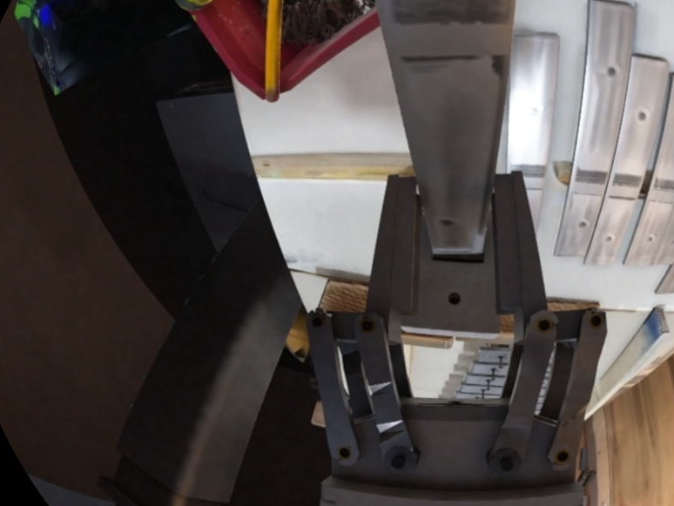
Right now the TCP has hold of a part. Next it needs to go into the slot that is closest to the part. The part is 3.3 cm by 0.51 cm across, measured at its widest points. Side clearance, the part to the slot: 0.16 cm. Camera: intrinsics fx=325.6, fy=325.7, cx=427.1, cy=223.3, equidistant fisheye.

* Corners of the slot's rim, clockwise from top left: (431, 249), (484, 252), (484, 264), (430, 260)
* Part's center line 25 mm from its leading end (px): (457, 235)

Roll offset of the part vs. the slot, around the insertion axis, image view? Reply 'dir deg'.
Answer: ccw 4.6

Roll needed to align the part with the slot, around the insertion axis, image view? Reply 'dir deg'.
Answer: cw 4.6
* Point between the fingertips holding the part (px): (455, 188)

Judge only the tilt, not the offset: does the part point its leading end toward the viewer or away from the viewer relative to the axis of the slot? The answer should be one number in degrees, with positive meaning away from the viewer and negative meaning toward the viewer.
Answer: -0.3

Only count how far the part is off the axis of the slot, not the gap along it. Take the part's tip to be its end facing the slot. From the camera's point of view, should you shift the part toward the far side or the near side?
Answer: The near side
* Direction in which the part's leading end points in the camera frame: [0.09, 0.42, 0.90]

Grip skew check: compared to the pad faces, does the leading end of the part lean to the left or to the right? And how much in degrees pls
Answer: 1.0° left
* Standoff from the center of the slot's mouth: 3.6 mm
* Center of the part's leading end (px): (457, 249)
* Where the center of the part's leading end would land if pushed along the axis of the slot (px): (457, 251)
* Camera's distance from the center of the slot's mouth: 21.9 cm
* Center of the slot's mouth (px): (457, 256)
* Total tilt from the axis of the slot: 0.3°
